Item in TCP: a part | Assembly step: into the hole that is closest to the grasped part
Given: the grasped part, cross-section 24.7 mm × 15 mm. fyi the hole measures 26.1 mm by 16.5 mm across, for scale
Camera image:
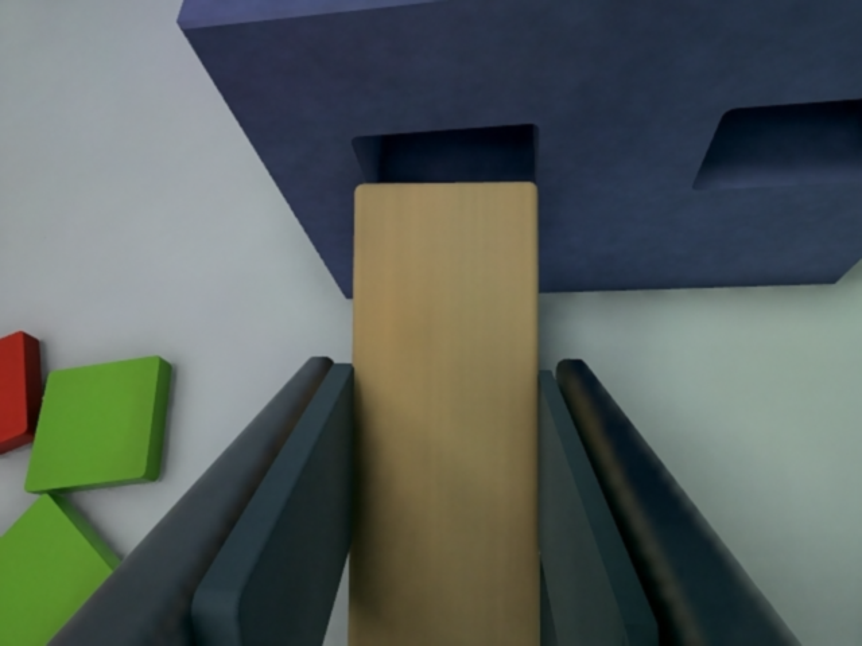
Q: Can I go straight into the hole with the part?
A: Not yet. Tilt the part's rear end 21° to the near side, pivoting on its leading end. Twist it 5° counterclockwise, as seen from its rear end. Then slide it straight in.
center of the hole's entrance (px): (448, 170)
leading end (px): (446, 196)
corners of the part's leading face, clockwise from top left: (353, 181), (539, 179), (526, 209), (371, 210)
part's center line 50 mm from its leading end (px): (445, 546)
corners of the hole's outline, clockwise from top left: (348, 137), (539, 122), (536, 199), (376, 208)
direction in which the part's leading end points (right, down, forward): [0.01, -1.00, 0.06]
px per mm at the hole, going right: 6.7
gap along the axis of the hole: 4.7 mm
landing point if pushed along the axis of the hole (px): (447, 171)
